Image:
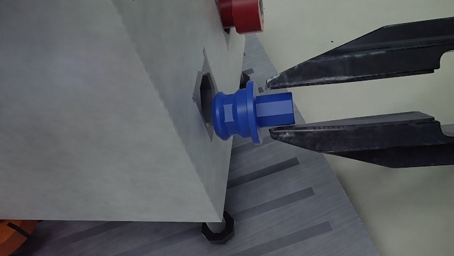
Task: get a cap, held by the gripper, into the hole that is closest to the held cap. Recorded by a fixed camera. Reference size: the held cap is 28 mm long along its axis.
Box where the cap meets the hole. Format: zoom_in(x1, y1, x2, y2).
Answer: zoom_in(170, 50, 330, 210)
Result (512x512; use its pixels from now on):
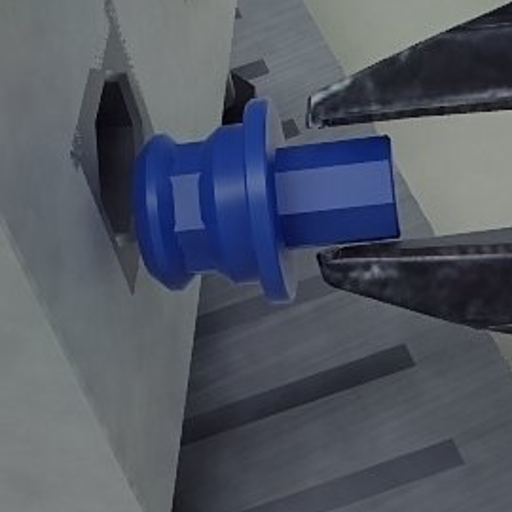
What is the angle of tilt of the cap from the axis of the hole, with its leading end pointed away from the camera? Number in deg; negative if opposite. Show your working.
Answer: Leading end at (148, 214)
20 mm back along its center line: (322, 195)
If it were straight, that would be at (323, 205)
The difference has a component of 0.8 px away from the camera
At about 1.07 px/mm, that's 0.8 / 1.07 = 0.7 mm
Its tail end leans asin(0.7 / 20) = 2° that way, so its leading end points toward the camera
Final answer: -2
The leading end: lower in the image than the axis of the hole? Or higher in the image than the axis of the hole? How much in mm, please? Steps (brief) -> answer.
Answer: Leading end at (148, 214), hole at (120, 157)
Gap along the axis ≈ 4.9 mm
Pushed straight in, it lands at (107, 217)
Its miss has a component of 59.0 px down in the image
Scale that way ≈ 8.5 px/mm
Offset = 59.0 / 8.5 = 6.9 mm
Final answer: Lower, 6.9 mm
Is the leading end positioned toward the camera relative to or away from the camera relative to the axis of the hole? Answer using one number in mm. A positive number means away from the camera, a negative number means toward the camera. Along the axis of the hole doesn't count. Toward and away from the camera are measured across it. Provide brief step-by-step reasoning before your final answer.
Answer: Leading end at (148, 214), hole at (120, 157)
Gap along the axis ≈ 4.9 mm
Pushed straight in, it lands at (107, 217)
Its miss has a component of 16.8 px toward the camera
Scale that way ≈ 2.39 px/mm
Offset = 16.8 / 2.39 = 7.0 mm
Final answer: -7.0
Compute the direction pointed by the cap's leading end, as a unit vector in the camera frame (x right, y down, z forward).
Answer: [-0.97, 0.10, 0.20]
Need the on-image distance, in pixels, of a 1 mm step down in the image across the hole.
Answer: 8.3
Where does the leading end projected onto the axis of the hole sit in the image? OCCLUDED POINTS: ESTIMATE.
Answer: (159, 154)
